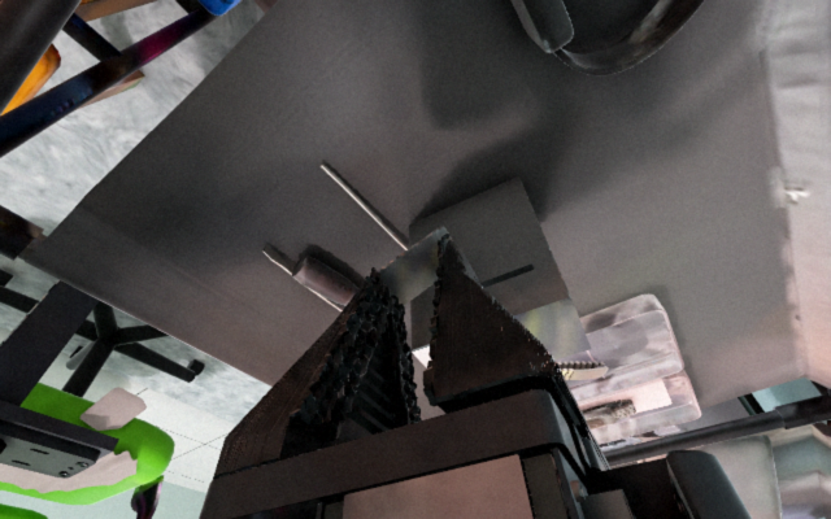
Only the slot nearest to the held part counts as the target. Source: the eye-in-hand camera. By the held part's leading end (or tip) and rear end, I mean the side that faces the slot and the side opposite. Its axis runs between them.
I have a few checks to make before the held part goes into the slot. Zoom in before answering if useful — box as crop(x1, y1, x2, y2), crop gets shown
crop(290, 160, 580, 450)
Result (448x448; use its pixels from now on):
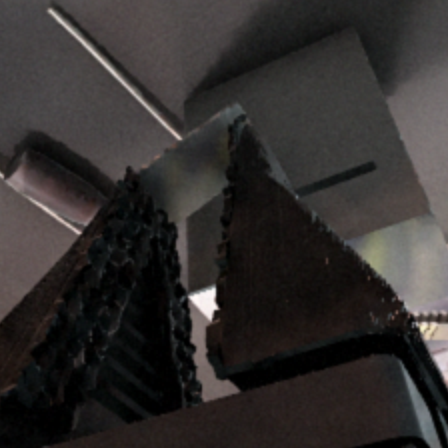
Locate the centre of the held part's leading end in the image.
(220,192)
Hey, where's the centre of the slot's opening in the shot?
(318,186)
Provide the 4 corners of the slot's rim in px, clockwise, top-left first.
(262,201), (374,159), (378,169), (263,211)
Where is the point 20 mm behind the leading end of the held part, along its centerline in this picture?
(181,138)
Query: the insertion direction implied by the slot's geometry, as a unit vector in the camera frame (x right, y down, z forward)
[0.47, 0.65, 0.60]
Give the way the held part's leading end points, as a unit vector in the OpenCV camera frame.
[0.47, 0.64, 0.61]
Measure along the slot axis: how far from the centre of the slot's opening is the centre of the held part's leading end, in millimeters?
19 mm
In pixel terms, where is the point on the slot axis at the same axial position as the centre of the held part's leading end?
(291,138)
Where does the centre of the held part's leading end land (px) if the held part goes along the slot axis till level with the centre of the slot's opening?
(251,235)
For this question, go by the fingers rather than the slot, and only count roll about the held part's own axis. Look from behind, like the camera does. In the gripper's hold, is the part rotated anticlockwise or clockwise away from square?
It's rotated anticlockwise by 21 degrees.
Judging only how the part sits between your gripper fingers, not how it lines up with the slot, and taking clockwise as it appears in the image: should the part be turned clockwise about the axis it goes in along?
Yes
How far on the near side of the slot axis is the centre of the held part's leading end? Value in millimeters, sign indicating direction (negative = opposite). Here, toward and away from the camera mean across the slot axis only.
3
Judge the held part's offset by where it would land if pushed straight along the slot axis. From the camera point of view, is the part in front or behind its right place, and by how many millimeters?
In front, 3 mm
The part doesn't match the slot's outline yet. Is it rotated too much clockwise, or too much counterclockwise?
It's rotated too much counterclockwise.
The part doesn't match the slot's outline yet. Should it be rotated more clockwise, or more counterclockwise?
It should be rotated more clockwise.
